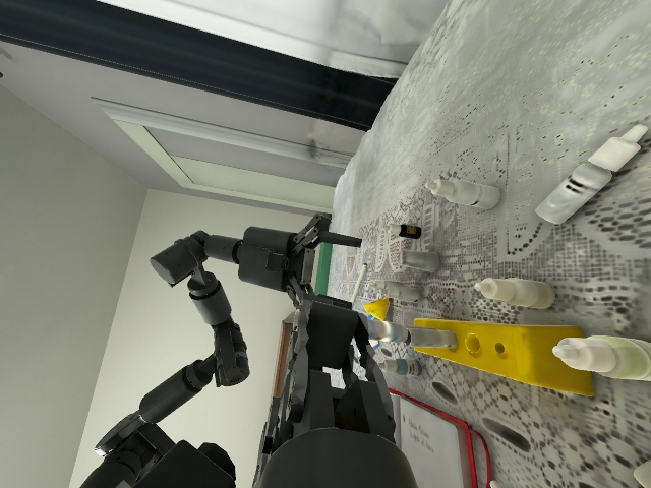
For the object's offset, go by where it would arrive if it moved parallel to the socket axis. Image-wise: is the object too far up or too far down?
Too far up
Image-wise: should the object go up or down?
Down
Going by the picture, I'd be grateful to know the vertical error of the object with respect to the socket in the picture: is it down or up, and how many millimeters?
Up, 2.8 mm
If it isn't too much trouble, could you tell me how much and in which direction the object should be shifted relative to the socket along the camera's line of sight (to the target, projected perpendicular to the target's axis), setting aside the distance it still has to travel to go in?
3.0 mm toward the camera
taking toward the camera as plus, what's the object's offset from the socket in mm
-3.0 mm
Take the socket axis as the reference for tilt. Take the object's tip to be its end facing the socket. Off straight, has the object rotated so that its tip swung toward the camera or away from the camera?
Away from the camera
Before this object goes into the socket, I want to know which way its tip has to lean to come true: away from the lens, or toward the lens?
Toward the lens
